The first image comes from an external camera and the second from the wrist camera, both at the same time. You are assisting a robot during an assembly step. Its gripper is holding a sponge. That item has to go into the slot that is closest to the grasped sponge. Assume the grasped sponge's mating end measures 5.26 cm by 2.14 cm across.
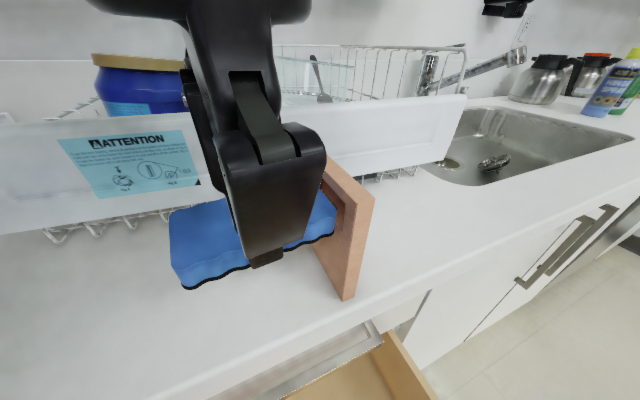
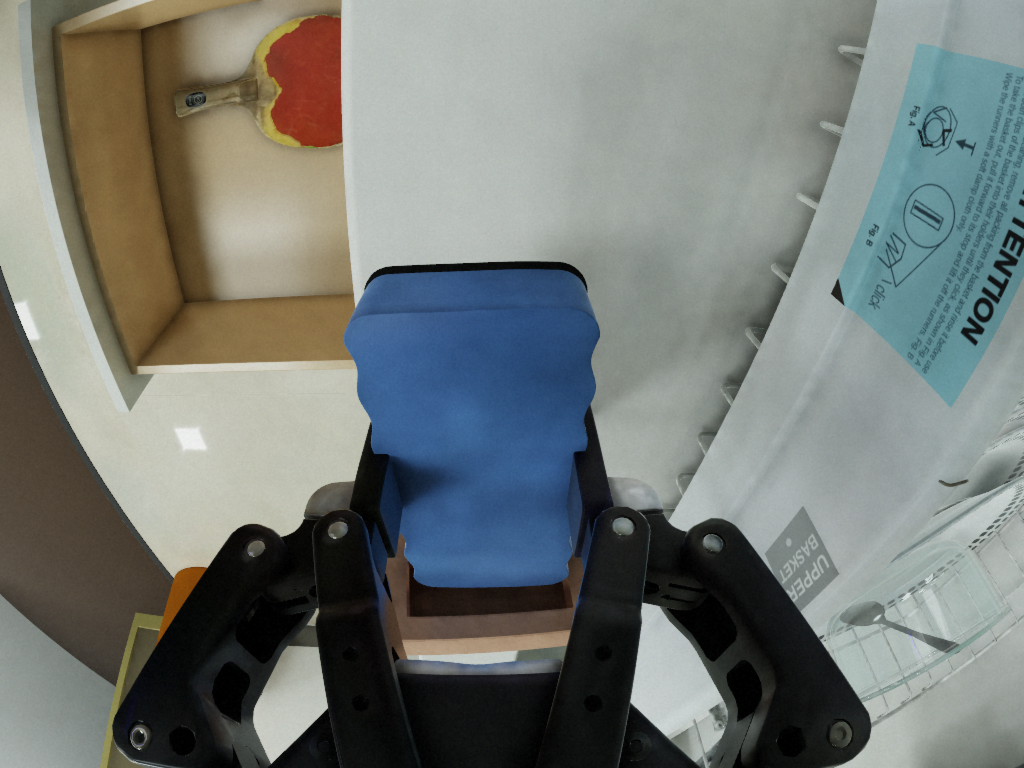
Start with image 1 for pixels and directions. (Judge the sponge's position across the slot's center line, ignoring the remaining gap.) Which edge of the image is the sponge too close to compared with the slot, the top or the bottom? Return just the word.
bottom

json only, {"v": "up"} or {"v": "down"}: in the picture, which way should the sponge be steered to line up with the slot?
{"v": "up"}

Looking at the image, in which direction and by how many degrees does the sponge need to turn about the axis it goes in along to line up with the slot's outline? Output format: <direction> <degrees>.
counterclockwise 5

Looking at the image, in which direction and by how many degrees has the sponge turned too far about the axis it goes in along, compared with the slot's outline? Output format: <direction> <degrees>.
clockwise 5

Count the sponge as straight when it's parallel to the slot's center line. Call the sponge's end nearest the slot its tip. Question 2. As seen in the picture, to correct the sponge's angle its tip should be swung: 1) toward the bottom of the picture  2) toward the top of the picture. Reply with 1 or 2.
1

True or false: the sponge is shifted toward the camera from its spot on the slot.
False

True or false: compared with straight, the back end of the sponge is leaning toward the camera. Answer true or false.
true

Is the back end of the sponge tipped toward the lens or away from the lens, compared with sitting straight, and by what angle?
Toward the lens, 3°
